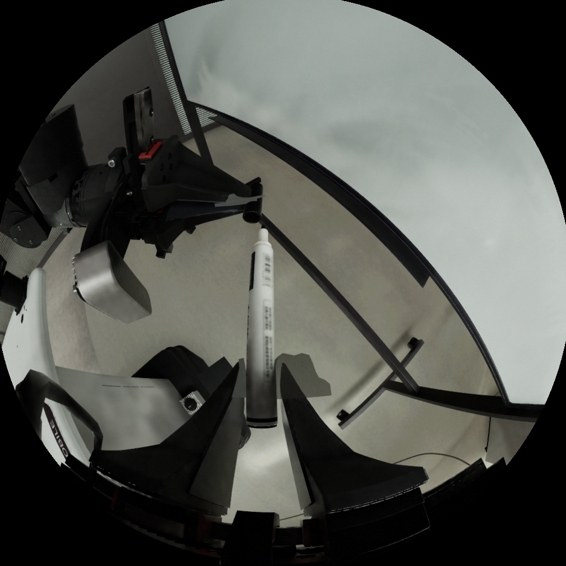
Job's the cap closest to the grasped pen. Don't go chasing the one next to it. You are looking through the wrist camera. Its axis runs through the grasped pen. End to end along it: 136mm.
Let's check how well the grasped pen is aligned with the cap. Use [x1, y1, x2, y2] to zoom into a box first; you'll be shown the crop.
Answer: [210, 190, 310, 290]
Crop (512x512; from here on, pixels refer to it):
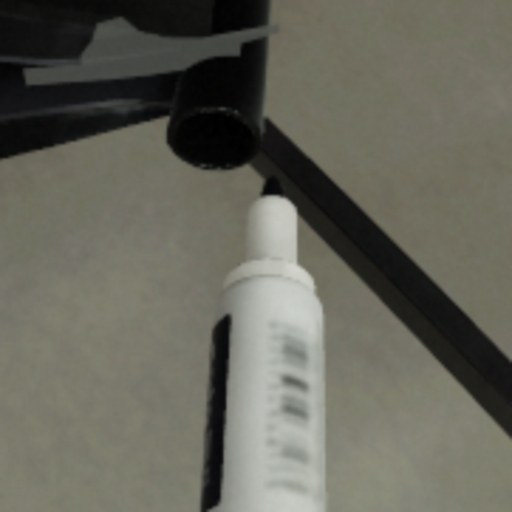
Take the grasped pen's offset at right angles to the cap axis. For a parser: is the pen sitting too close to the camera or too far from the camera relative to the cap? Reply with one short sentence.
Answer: It is too far from the camera.
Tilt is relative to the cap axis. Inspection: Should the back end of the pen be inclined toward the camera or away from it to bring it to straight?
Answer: The back end should be inclined 8° away from the camera.
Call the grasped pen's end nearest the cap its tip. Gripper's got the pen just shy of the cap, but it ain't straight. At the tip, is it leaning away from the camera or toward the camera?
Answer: Away
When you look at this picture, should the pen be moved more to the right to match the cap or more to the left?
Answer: left
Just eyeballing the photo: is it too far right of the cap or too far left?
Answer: It's too far right.
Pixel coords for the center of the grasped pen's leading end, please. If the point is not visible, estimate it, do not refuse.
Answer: [273, 177]
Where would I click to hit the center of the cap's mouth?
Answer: [214, 140]
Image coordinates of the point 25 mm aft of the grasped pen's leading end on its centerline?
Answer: [268, 301]
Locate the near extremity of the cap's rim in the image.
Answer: [216, 113]
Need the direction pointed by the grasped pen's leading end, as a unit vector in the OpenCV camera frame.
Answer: [-0.04, -0.86, 0.51]
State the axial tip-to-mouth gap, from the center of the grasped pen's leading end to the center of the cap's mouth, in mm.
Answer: 0.1
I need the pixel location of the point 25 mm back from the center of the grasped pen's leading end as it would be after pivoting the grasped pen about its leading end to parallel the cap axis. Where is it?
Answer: [262, 314]
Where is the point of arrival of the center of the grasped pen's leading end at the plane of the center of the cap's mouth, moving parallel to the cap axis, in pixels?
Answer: [273, 177]
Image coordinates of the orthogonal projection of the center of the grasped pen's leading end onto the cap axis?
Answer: [213, 141]
